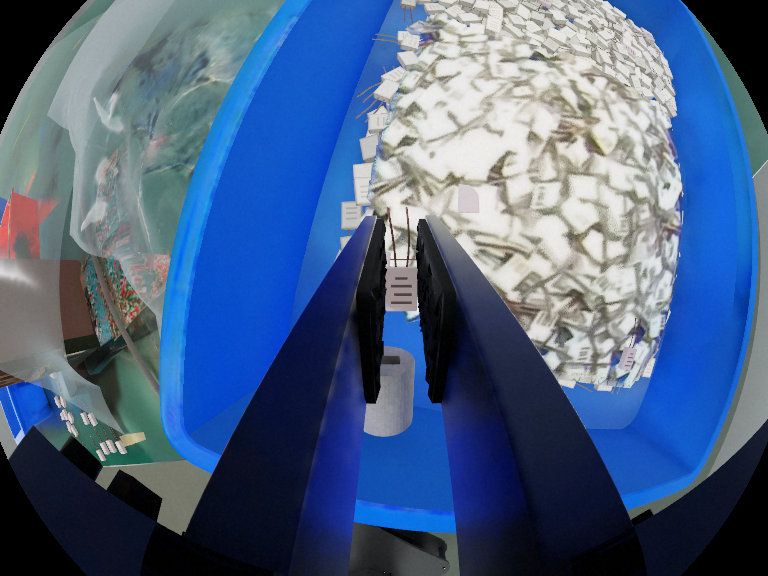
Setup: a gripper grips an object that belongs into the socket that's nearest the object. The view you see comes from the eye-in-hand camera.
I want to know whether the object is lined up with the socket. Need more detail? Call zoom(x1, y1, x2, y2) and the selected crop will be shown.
zoom(300, 170, 560, 430)
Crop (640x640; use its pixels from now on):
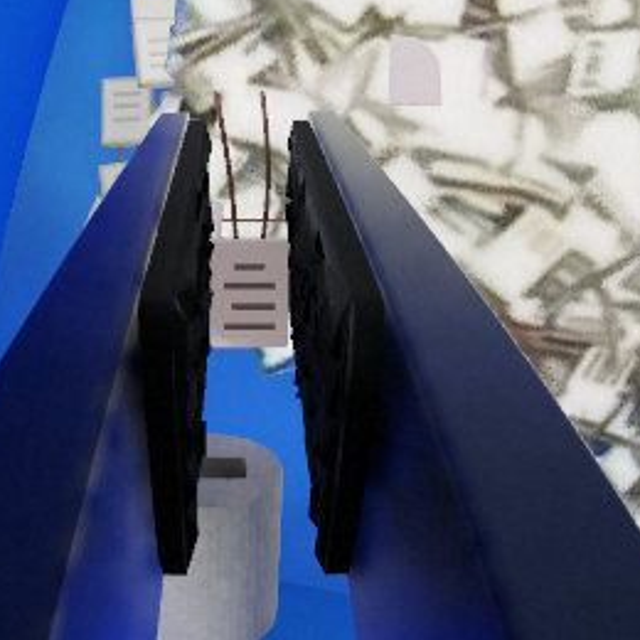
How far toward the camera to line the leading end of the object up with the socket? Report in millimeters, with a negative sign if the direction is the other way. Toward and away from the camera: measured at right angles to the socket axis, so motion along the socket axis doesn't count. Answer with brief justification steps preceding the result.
Leading end at (249, 343), socket at (204, 467)
Gap along the axis ≈ 21.0 mm
Pushed straight in, it lands at (248, 476)
Its miss has a component of 9.0 px toward the camera
Scale that way ≈ 3.23 px/mm
Offset = 9.0 / 3.23 = 2.8 mm
Answer: -2.8
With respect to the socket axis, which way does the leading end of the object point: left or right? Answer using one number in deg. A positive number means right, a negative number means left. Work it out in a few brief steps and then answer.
Leading end at (249, 343)
30 mm back along its center line: (248, 123)
If it were straight, that would be at (249, 123)
The difference has a component of 0.7 px left
At about 7.69 px/mm, that's 0.7 / 7.69 = 0.1 mm
Its tail end leans asin(0.1 / 30) = 0° that way
Answer: 0
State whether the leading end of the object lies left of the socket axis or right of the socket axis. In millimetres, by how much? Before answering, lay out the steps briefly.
Leading end at (249, 343), socket at (204, 467)
Gap along the axis ≈ 21.0 mm
Pushed straight in, it lands at (248, 476)
Its miss has a component of 43.8 px right
Scale that way ≈ 6.63 px/mm
Offset = 43.8 / 6.63 = 6.6 mm
Answer: Right, 6.6 mm
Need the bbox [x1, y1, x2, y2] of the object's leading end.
[210, 338, 288, 349]
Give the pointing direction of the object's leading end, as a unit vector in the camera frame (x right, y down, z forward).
[0.02, 0.97, 0.23]
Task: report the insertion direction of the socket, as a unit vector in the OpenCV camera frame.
[0.01, 0.97, 0.25]
